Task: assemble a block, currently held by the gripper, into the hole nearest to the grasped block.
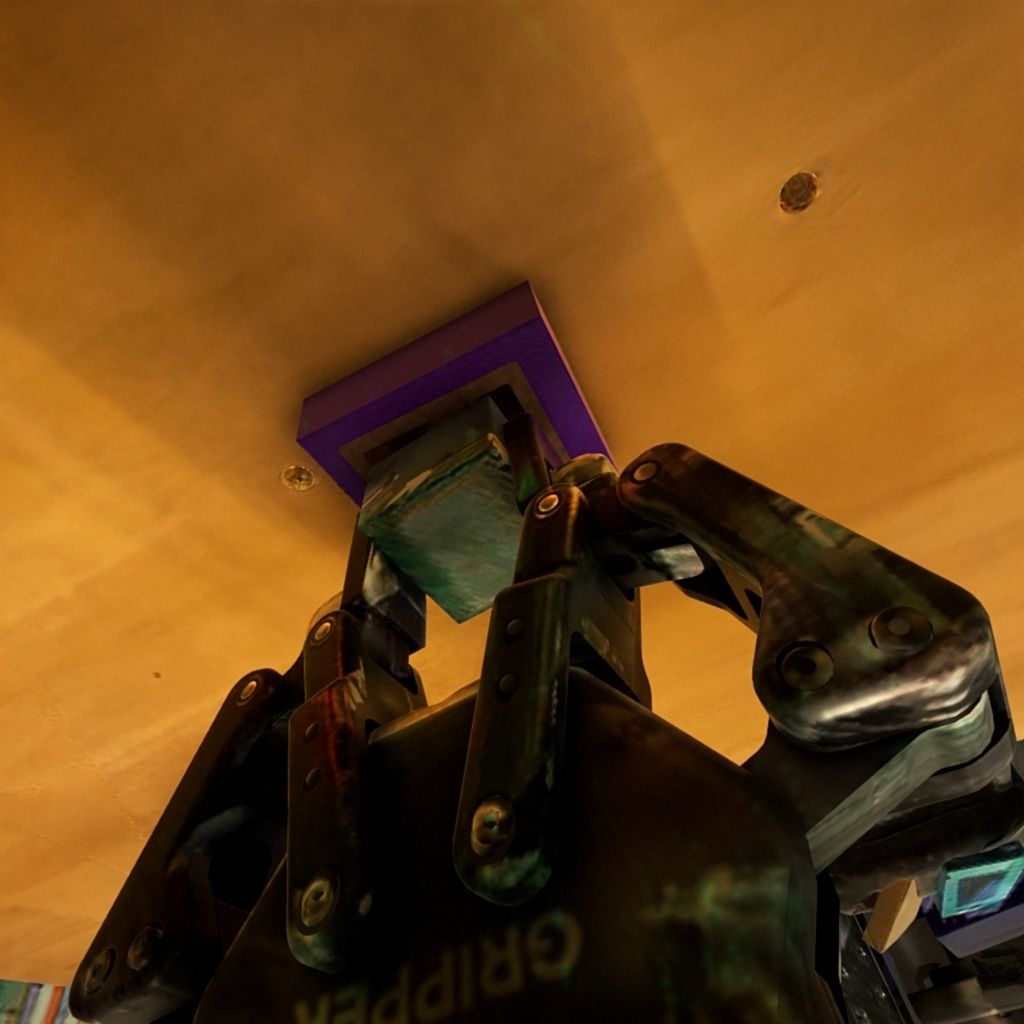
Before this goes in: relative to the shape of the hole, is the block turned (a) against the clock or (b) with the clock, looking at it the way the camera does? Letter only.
a
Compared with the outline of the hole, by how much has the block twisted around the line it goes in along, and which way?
Anticlockwise, 6°.
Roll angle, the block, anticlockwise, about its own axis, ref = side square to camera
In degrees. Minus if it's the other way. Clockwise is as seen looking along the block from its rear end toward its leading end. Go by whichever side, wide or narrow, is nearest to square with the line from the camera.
32
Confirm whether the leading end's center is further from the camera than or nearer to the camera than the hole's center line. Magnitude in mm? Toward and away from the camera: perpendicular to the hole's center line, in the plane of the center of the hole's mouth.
Nearer, 2.2 mm
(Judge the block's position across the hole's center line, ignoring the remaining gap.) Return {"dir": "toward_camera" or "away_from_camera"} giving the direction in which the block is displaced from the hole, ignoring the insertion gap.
{"dir": "toward_camera"}
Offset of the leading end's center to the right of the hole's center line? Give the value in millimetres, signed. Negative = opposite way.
-1.2
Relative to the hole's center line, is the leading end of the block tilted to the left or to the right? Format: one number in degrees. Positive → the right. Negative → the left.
2
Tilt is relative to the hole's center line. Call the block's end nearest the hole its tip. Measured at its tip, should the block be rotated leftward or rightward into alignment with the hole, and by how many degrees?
Leftward, 2°
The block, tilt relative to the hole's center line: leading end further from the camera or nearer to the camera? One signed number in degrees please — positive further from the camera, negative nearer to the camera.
7
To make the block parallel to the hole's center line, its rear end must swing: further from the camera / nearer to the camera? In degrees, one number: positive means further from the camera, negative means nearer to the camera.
7
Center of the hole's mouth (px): [474, 477]
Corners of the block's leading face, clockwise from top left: [369, 466], [487, 392], [565, 499], [457, 560]
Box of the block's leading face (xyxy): [369, 392, 565, 560]
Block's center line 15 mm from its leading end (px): [472, 515]
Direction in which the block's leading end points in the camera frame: [-0.09, -0.58, 0.81]
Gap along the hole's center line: 5.1 mm
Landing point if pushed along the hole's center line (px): [469, 471]
